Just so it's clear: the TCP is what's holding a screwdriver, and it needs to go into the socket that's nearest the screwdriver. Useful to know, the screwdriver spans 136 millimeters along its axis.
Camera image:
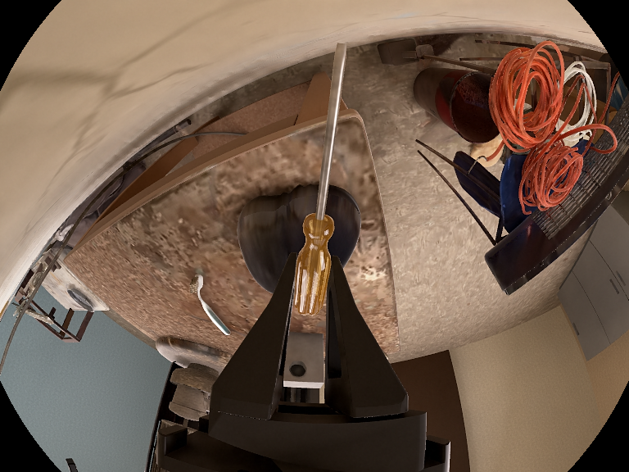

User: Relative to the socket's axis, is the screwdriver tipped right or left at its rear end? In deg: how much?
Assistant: 1° left

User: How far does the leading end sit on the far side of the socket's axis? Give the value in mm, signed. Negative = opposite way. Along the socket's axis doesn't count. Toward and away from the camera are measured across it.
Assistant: -2

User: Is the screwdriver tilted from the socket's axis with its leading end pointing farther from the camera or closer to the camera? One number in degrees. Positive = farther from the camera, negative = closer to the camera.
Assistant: -4

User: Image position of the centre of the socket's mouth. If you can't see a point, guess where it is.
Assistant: [297, 368]

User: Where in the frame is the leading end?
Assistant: [307, 307]

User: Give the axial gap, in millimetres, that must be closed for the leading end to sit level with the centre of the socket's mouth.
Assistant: Unclear from this far: roughly 127 to 157 mm. A closer look would help.

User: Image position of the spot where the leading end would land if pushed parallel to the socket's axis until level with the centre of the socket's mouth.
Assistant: [297, 369]
